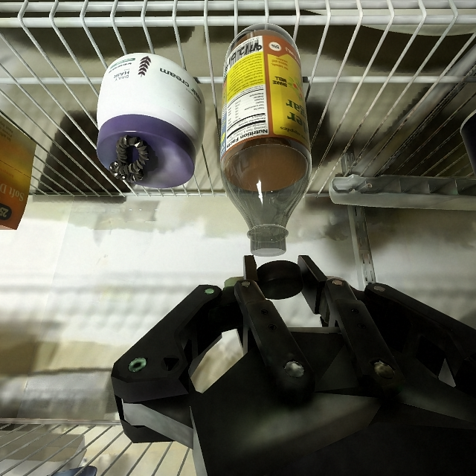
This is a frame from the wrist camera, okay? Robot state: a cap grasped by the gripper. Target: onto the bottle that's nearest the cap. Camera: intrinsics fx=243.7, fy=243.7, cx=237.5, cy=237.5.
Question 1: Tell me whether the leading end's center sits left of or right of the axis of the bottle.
right
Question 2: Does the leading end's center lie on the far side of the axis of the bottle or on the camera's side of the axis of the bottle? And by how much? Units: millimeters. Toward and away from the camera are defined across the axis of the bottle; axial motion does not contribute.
Hard to tell from this view: probably between 5 mm to the camera's side and 6 mm to the far side. A closer look or another angle would help.
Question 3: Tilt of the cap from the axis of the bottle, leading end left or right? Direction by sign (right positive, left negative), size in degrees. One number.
-5
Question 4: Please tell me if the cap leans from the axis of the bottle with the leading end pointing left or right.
left
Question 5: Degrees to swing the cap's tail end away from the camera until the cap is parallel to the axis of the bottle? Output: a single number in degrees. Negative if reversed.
20
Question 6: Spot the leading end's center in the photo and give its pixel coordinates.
[277, 272]
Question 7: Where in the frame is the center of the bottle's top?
[267, 253]
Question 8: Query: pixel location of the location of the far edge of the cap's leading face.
[278, 283]
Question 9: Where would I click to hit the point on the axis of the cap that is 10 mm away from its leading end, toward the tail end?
[279, 286]
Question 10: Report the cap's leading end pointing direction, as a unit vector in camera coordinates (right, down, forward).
[-0.02, -0.77, 0.64]
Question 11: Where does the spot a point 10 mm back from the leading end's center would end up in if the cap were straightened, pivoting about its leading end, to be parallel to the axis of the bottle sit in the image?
[278, 287]
